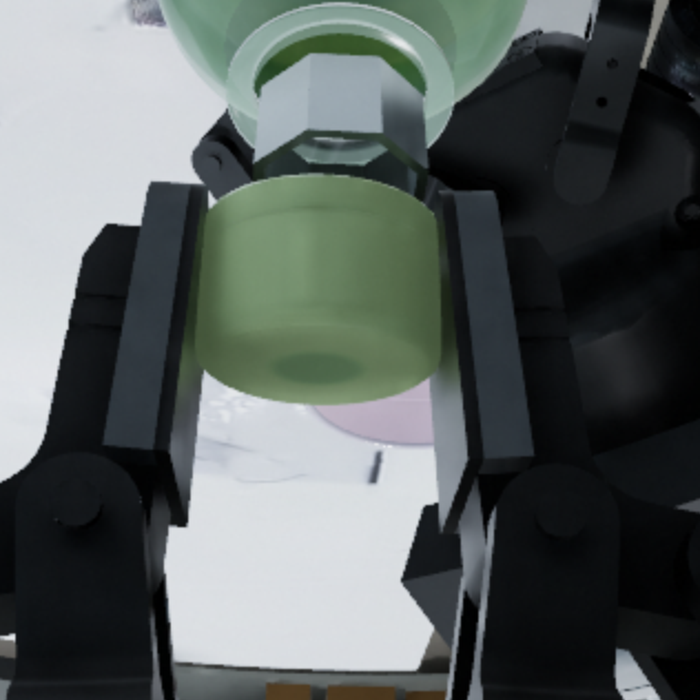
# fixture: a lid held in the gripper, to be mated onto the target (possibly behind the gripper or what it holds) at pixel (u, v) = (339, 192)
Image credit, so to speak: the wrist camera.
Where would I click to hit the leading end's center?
(320, 235)
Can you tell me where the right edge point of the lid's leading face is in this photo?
(438, 236)
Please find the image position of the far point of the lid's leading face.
(320, 285)
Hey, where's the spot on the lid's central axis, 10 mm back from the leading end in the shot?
(319, 307)
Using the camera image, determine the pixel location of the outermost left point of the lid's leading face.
(204, 231)
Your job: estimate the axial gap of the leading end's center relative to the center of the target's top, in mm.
7.4
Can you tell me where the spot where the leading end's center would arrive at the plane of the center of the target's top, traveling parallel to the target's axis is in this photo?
(322, 192)
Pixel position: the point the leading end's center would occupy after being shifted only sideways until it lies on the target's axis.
(338, 235)
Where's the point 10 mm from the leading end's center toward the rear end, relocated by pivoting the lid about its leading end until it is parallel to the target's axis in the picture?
(318, 299)
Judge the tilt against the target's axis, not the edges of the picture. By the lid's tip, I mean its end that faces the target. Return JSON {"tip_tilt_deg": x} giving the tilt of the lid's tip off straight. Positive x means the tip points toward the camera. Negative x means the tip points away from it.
{"tip_tilt_deg": 12}
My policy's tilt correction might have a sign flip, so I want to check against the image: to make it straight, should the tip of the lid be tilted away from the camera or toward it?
The tip should be tilted away from the camera.
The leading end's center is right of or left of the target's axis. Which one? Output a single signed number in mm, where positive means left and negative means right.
2.2
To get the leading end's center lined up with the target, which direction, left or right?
right
